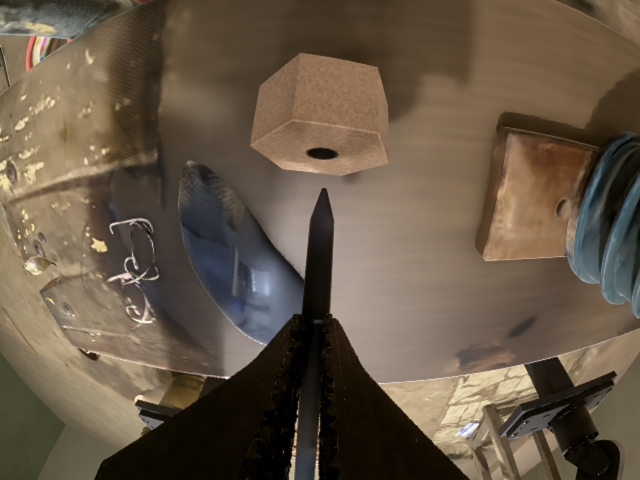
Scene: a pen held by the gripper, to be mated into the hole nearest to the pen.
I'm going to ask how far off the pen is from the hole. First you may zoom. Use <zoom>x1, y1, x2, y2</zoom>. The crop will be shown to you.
<zoom>240, 100, 410, 270</zoom>
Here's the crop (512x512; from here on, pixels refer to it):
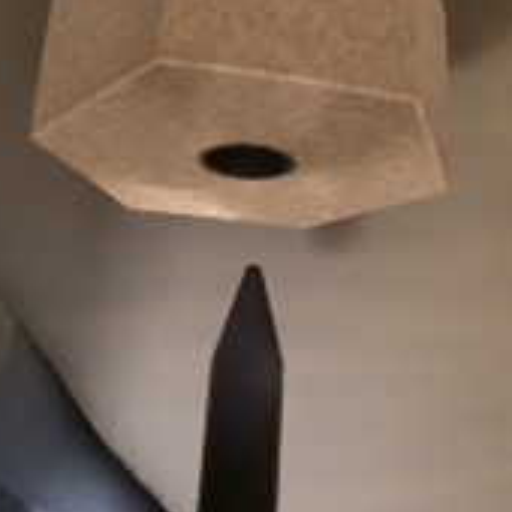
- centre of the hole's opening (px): (247, 162)
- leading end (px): (253, 267)
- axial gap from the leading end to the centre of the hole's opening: 14 mm
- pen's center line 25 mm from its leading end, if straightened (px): (241, 468)
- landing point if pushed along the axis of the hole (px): (260, 164)

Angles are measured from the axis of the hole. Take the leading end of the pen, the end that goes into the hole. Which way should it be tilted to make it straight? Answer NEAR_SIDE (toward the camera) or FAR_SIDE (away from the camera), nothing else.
NEAR_SIDE

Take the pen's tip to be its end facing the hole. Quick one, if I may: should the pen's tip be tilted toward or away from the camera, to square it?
Toward
